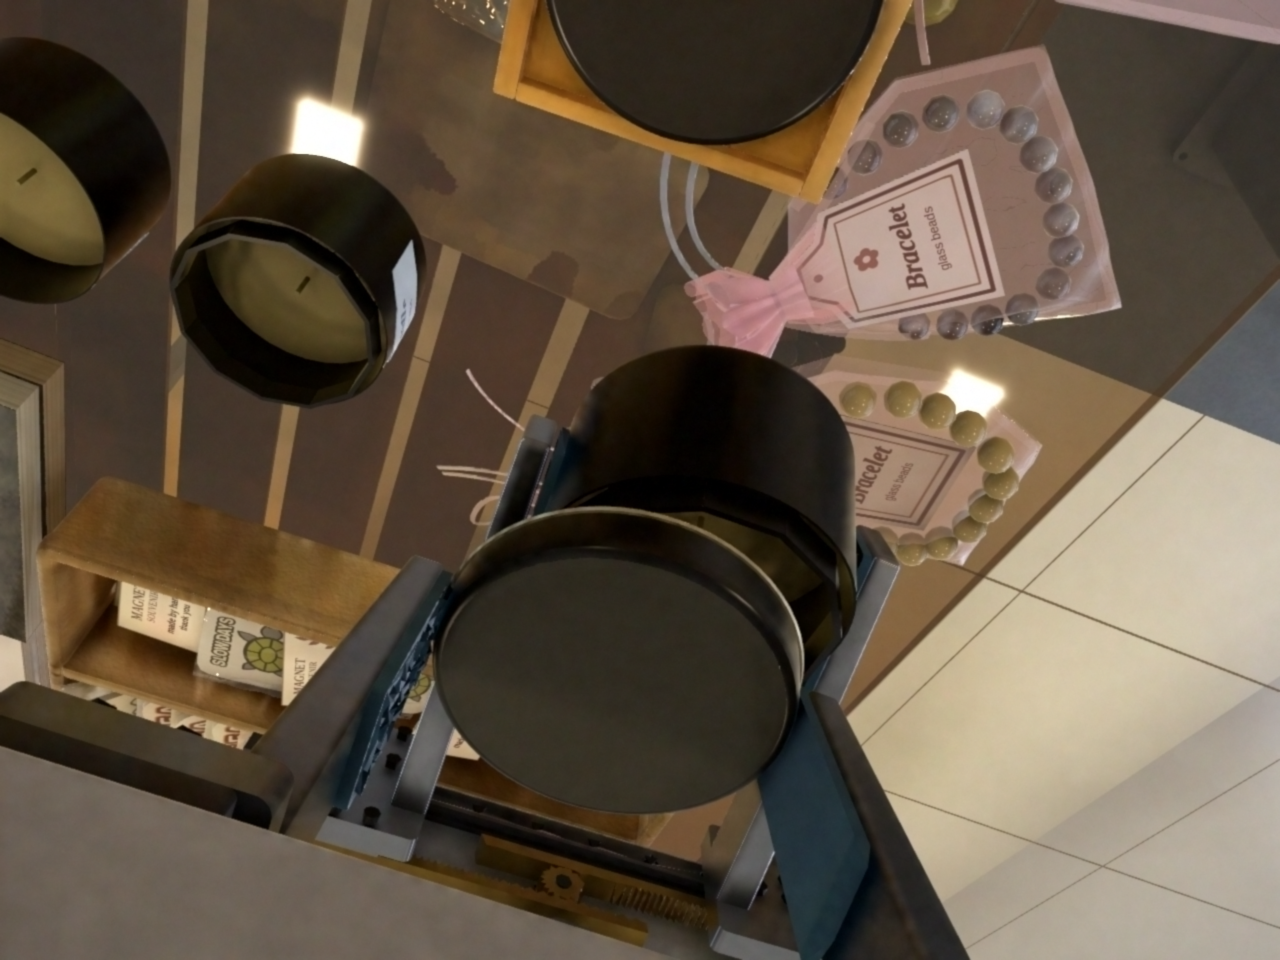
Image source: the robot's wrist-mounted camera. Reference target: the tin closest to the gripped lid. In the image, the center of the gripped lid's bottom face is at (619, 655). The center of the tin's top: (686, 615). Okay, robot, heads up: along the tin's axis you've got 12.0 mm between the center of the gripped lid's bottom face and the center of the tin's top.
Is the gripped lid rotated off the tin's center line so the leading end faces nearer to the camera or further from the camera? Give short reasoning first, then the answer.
If it were straight, the gripped lid would be seen about 53° from end-on
It's seen about 44° from end-on
Its rear end leans 53 - 44 = 9° nearer to the camera, so its leading end points further from the camera
Answer: further
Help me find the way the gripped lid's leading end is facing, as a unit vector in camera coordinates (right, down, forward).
[0.13, -0.54, 0.83]
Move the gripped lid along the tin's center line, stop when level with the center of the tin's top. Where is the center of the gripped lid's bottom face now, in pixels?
(628, 606)
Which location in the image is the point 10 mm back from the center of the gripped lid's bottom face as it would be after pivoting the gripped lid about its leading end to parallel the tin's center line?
(610, 700)
